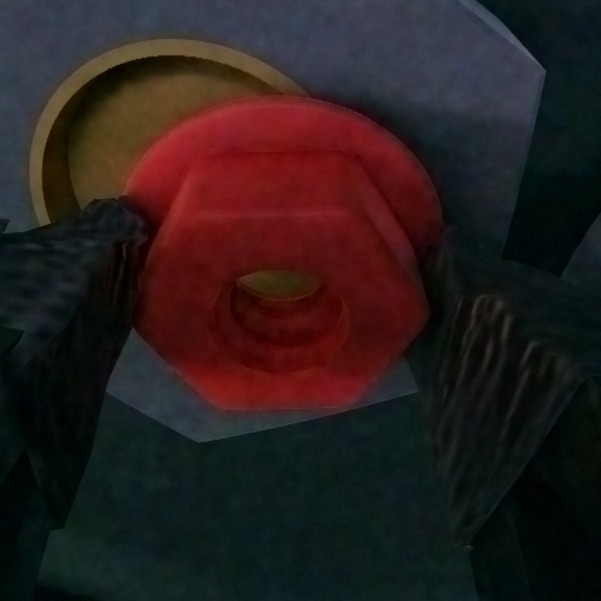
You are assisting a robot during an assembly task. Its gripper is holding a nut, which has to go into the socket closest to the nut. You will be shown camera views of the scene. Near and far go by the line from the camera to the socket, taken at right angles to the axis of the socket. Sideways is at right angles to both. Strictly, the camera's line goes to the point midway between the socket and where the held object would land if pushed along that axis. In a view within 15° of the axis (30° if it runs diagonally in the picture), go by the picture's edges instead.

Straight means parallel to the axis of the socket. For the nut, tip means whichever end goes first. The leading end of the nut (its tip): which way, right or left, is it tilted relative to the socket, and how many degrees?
Left, 7.5°
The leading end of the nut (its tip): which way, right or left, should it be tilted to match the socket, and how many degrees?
Right, 7.5°
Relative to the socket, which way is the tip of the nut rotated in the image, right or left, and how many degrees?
Left, 7.5 degrees
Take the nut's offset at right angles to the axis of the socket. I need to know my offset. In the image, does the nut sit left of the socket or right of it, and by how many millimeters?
Right of it, 11 mm
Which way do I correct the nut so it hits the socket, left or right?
left
